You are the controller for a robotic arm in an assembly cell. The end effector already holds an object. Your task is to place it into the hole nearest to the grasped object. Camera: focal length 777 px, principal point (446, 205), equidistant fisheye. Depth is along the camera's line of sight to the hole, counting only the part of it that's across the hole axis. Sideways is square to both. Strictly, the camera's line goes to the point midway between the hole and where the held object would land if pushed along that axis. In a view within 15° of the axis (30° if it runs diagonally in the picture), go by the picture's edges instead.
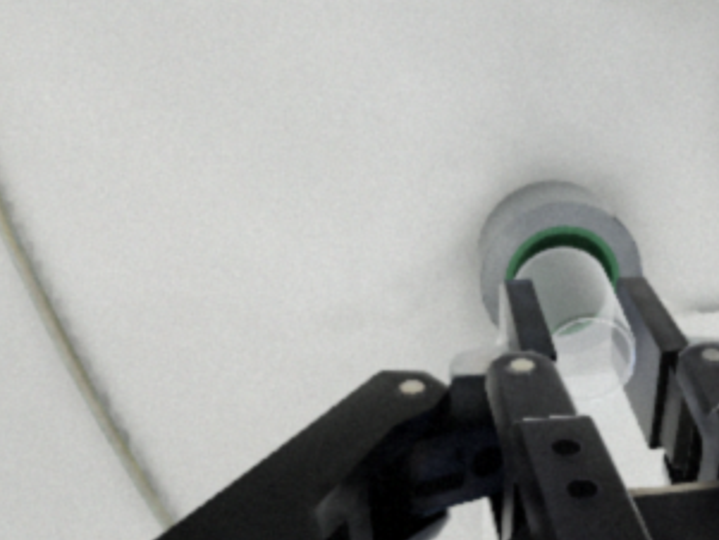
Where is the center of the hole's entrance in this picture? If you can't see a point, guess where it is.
(563, 281)

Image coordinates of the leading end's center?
(560, 294)

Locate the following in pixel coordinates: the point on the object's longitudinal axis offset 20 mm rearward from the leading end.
(575, 330)

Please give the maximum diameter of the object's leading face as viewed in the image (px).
100

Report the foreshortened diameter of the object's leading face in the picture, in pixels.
89

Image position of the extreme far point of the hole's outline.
(580, 324)

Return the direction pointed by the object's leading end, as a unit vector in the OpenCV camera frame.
[-0.03, -0.29, 0.96]

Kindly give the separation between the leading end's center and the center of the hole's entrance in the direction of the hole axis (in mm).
7.3

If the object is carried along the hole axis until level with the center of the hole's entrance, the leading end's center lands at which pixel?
(556, 283)

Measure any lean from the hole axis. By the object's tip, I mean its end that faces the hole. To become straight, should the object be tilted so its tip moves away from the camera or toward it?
It should be tilted so its tip moves away from the camera.

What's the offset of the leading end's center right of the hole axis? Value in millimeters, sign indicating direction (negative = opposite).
-1.8

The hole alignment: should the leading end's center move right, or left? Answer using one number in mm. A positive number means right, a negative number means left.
1.8

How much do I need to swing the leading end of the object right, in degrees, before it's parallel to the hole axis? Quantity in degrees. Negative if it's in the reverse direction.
1

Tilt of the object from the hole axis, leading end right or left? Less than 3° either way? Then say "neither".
neither

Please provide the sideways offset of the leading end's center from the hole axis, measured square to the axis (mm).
1.8
